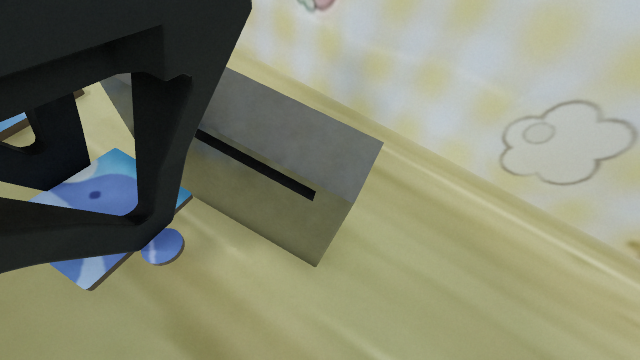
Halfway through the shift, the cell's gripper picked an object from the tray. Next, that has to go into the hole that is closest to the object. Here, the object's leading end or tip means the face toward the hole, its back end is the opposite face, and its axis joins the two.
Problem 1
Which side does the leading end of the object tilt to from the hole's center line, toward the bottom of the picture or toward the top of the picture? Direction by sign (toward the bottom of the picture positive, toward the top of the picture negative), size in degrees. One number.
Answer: 0
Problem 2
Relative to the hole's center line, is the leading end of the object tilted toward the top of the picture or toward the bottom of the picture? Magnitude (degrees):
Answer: 0°
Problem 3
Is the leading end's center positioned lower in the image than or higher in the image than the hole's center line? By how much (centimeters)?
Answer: higher, 1.1 cm
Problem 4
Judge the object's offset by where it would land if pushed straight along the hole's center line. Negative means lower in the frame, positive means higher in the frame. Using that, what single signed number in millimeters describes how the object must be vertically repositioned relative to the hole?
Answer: -11 mm
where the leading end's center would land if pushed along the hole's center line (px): [180, 151]
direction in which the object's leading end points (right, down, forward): [0.46, -0.67, 0.58]
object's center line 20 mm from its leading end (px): [104, 208]
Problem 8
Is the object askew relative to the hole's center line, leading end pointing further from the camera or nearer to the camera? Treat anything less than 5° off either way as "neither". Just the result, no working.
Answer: neither
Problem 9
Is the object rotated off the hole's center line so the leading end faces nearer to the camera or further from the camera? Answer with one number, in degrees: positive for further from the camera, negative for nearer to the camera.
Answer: -1
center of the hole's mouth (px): [230, 151]
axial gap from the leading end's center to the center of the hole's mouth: 1.3 cm
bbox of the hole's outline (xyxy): [152, 104, 315, 201]
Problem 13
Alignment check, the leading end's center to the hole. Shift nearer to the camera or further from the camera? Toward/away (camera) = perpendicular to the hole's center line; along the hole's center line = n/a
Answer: nearer
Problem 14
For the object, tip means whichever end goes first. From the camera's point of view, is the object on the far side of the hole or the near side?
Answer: The far side
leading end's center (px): [154, 171]
